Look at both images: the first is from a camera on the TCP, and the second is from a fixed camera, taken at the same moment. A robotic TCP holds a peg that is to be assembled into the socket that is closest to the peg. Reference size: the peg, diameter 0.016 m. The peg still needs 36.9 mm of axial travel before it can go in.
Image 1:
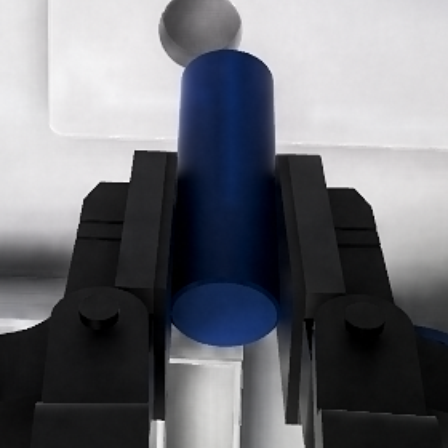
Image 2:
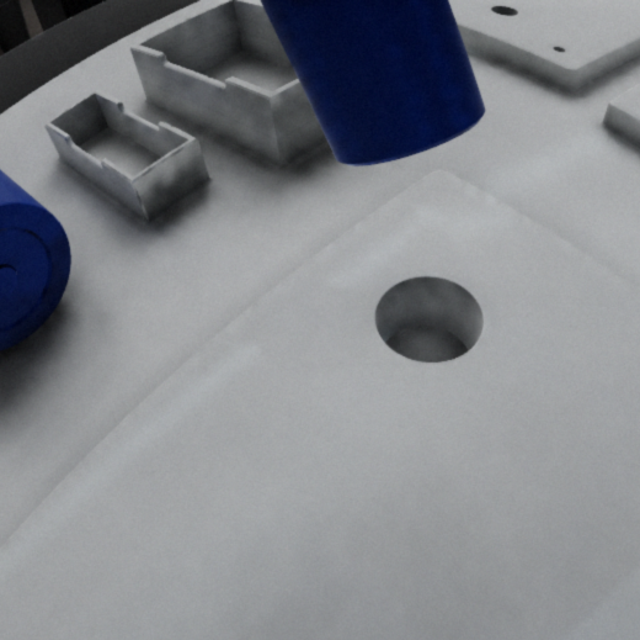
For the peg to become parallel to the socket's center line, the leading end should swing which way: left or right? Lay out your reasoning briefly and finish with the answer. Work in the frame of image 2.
Leading end at (410, 133)
10 mm back along its center line: (375, 46)
If it were straight, that would be at (413, 49)
The difference has a component of 39.5 px left
At about 10.81 px/mm, that's 39.5 / 10.81 = 3.7 mm
Its back end leans asin(3.7 / 10) = 22° that way, so its leading end points right
Answer: left
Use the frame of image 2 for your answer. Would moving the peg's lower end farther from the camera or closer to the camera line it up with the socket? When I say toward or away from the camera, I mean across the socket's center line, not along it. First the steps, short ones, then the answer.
Image 2: leading end at (410, 133), socket at (429, 316)
Image 1: leading end at (227, 82), socket at (200, 30)
Let g be the gap along the axis, d the offset away from image 2's camera, and s the offset to the right in image 2
s ≈ -3.7 mm
In image 2 it looks 19.1 mm out along the axis: 0.61 g + 0.79 d + 0.03 s = 19.1
In image 1 it looks 5.5 mm across the axis (right is positive): -0.74 d - 0.68 s = 5.5
Solving: g = 36.7 mm, d = -4.0 mm
Answer: farther
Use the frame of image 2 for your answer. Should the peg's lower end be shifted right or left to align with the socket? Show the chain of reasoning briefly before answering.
Leading end at (410, 133), socket at (429, 316)
Gap along the axis ≈ 36.9 mm
Pushed straight in, it lands at (404, 336)
Its miss has a component of 24.0 px left
Scale that way ≈ 6.49 px/mm
Offset = 24.0 / 6.49 = 3.7 mm
Answer: right
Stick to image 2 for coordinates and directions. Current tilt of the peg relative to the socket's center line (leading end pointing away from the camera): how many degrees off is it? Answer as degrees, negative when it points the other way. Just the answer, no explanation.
-17
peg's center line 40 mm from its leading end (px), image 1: (224, 265)
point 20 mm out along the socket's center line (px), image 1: (197, 54)
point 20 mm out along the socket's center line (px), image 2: (437, 224)
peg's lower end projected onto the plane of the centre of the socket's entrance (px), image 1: (227, 32)
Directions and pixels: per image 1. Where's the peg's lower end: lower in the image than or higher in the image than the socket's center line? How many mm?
lower, 0.4 mm
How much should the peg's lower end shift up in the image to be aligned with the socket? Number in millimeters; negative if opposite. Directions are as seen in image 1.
+0.4
